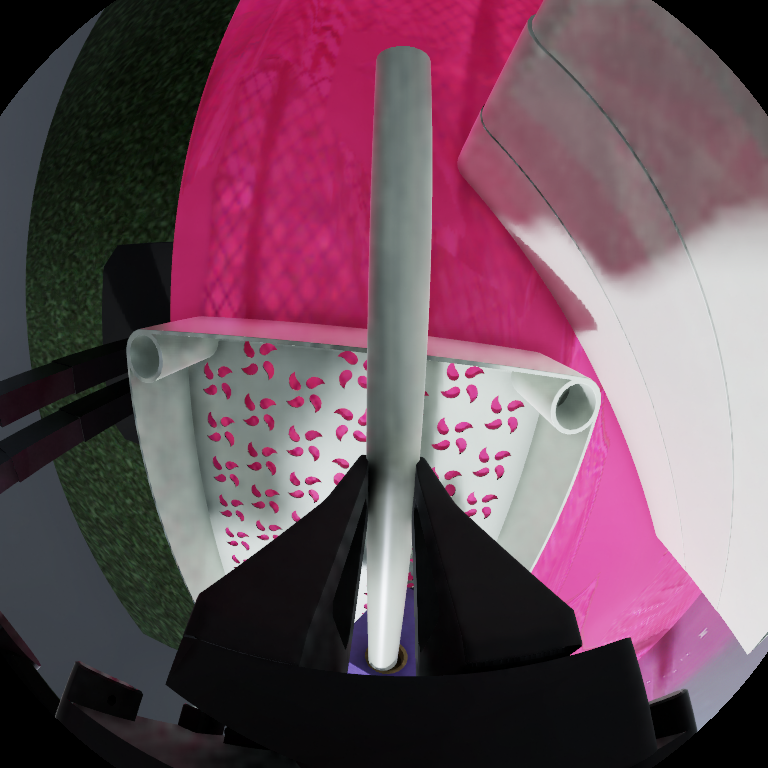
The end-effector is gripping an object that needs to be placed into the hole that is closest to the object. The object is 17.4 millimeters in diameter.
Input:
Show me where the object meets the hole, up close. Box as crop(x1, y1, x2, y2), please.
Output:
crop(340, 600, 440, 700)
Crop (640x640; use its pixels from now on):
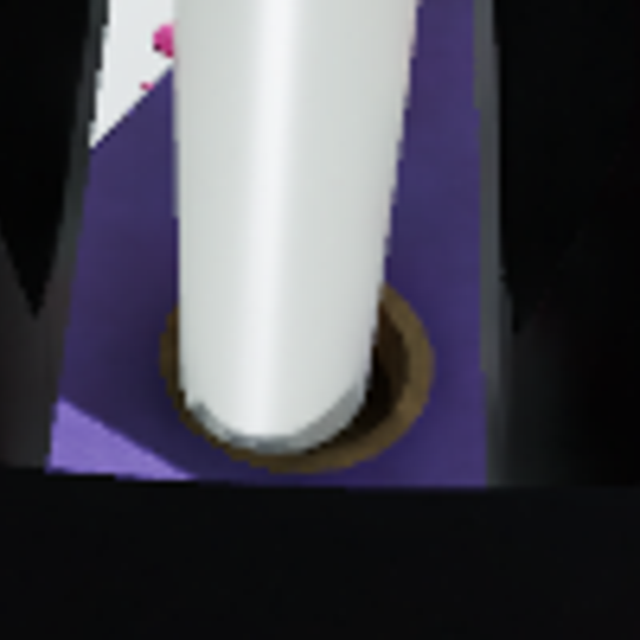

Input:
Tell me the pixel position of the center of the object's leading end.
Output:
(274, 377)

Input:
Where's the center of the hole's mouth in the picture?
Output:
(296, 359)

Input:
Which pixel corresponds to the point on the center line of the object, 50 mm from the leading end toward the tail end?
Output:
(288, 133)

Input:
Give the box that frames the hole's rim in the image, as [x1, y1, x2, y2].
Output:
[183, 270, 408, 452]

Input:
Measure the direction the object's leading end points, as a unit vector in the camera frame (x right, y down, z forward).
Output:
[-0.02, 0.96, 0.28]

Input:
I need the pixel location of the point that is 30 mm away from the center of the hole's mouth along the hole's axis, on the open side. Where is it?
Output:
(334, 228)

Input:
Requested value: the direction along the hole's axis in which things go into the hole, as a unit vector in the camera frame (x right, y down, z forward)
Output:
[-0.10, 0.95, 0.29]

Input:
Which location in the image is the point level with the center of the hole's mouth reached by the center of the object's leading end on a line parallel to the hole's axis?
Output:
(272, 382)

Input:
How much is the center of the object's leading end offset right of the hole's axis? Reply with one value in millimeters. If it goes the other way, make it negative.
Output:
-2

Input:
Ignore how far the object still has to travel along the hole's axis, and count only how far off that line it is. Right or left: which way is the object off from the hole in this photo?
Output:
It's off to the left.

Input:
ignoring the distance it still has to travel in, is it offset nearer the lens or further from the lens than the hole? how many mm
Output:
nearer the lens, 3 mm

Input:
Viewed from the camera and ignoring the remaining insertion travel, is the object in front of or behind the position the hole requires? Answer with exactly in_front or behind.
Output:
in_front

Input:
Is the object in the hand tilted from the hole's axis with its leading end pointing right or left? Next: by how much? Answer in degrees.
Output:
Right, 5 degrees

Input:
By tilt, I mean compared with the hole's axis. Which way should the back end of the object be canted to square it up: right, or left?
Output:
It should be canted right.
